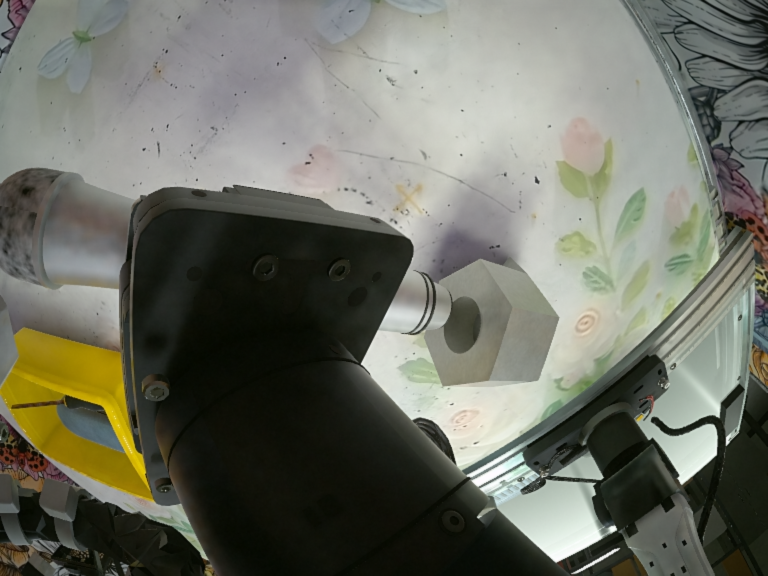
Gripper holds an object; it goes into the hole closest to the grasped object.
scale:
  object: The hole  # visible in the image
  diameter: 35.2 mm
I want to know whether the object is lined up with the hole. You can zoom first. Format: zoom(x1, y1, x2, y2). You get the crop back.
zoom(360, 250, 530, 420)
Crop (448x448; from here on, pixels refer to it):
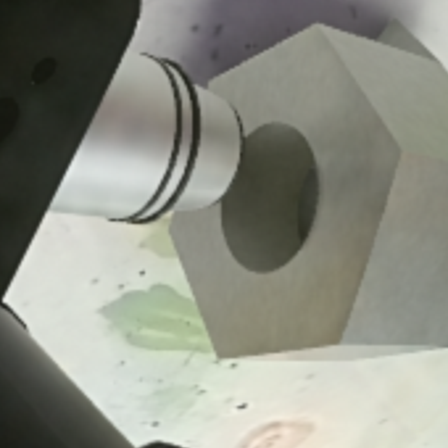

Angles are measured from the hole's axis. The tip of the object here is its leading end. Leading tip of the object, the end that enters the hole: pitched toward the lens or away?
Away

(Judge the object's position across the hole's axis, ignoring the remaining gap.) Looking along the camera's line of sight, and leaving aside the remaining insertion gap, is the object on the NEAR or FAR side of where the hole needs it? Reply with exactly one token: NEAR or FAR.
NEAR

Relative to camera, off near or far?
Near

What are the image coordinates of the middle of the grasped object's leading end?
(208, 152)

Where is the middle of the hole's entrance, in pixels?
(266, 197)

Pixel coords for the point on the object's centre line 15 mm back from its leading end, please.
(152, 141)

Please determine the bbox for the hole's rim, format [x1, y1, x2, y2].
[220, 122, 318, 273]

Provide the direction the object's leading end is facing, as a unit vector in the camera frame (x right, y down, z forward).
[0.86, 0.18, 0.48]

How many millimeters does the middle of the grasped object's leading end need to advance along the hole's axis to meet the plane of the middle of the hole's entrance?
21 mm

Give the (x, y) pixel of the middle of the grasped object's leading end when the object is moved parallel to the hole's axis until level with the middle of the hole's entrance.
(279, 165)
